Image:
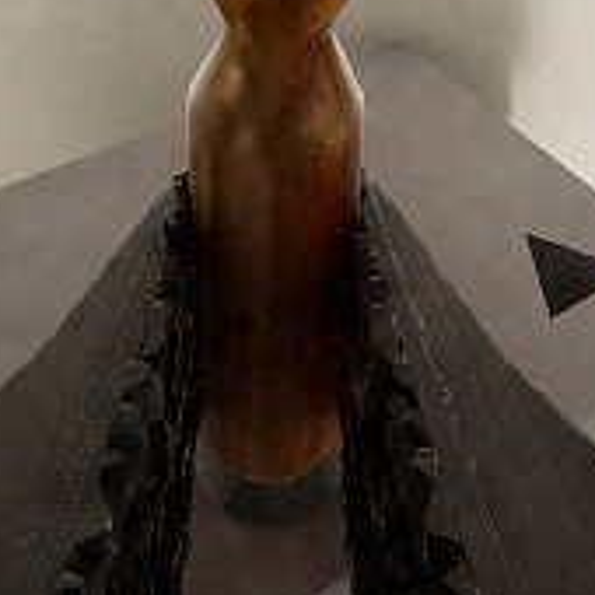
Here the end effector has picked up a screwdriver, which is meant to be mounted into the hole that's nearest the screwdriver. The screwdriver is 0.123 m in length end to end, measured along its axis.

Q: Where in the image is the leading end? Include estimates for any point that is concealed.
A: (270, 420)
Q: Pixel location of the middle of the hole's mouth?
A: (272, 444)
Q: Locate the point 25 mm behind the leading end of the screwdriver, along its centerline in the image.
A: (274, 259)
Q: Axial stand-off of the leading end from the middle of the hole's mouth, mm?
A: 4.7 mm
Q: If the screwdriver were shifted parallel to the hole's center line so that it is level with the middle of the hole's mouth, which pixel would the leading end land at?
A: (273, 446)
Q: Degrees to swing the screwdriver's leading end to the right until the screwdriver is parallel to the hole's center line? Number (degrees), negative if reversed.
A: 5
